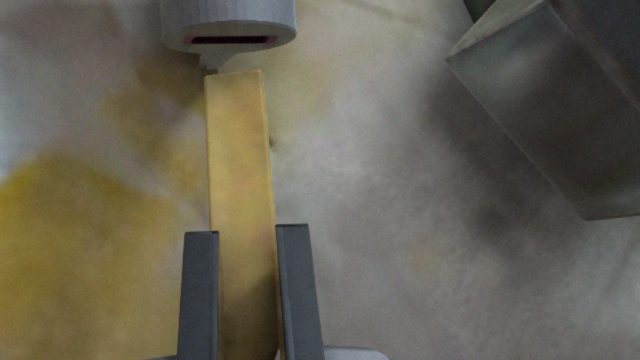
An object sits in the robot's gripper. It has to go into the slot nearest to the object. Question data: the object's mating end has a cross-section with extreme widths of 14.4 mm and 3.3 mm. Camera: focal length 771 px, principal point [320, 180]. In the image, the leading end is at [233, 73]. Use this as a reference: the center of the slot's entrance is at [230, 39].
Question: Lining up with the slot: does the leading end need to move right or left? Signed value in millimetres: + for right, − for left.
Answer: 0

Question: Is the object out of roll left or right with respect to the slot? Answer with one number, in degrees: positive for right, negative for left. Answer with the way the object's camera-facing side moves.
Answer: -17

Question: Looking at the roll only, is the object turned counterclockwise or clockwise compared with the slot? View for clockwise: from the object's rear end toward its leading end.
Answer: Counterclockwise

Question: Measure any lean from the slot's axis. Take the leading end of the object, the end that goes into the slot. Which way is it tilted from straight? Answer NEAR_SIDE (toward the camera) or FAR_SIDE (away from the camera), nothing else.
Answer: FAR_SIDE

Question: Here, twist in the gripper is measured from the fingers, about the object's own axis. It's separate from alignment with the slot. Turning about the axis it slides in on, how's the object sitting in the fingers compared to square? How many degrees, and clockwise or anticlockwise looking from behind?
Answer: 6 degrees anticlockwise

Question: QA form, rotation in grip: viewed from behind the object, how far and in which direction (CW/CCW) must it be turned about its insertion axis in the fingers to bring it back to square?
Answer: 6° CW

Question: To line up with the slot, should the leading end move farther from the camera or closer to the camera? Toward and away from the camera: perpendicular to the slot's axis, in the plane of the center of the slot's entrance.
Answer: Farther

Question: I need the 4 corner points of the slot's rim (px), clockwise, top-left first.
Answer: [193, 36], [271, 36], [265, 43], [189, 43]

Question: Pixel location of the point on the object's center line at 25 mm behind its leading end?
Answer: [240, 177]

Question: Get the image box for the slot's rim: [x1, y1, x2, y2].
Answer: [189, 36, 271, 43]

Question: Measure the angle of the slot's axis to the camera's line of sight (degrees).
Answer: 77

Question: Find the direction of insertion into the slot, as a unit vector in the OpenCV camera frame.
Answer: [-0.08, -1.00, 0.04]

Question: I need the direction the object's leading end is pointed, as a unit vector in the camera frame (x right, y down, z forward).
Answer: [-0.09, -0.95, 0.29]

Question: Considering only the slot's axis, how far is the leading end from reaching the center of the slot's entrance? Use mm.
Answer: 9 mm

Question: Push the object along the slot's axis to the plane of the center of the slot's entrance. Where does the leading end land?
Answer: [230, 36]

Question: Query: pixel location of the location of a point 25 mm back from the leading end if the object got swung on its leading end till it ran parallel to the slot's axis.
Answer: [241, 182]

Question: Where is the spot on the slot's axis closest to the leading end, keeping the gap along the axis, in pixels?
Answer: [233, 76]
